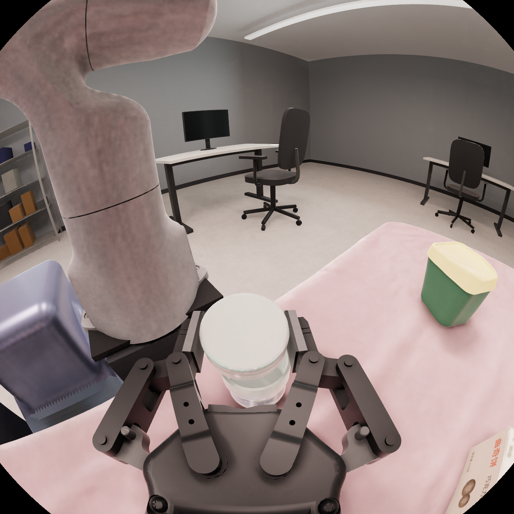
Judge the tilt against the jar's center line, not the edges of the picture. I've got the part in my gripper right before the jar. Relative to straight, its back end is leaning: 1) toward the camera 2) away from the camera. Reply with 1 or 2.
1
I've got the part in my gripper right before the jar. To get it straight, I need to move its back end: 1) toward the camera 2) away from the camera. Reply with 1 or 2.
2
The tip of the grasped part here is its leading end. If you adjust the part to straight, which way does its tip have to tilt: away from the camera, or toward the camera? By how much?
Toward the camera, 12 degrees
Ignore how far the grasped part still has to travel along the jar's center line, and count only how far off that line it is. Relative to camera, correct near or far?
Near
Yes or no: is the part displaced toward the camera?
No
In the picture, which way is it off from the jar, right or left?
left
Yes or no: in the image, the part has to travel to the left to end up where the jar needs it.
No
